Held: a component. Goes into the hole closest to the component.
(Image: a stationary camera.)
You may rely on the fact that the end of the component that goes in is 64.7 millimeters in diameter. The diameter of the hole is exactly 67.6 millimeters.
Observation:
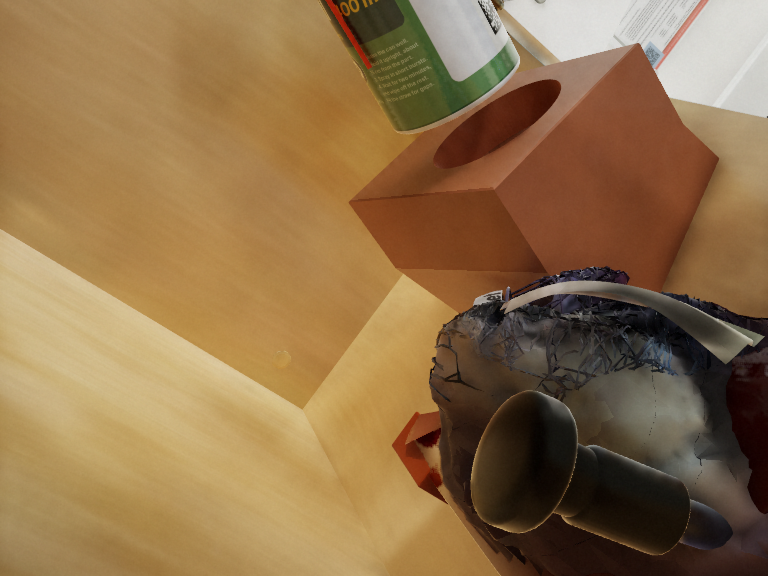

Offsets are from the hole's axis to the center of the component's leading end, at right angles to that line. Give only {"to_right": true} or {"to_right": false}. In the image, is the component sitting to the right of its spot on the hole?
{"to_right": false}
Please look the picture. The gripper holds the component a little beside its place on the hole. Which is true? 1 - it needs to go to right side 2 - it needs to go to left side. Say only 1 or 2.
1
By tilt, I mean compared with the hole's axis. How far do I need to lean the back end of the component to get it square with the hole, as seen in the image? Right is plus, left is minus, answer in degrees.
-3°
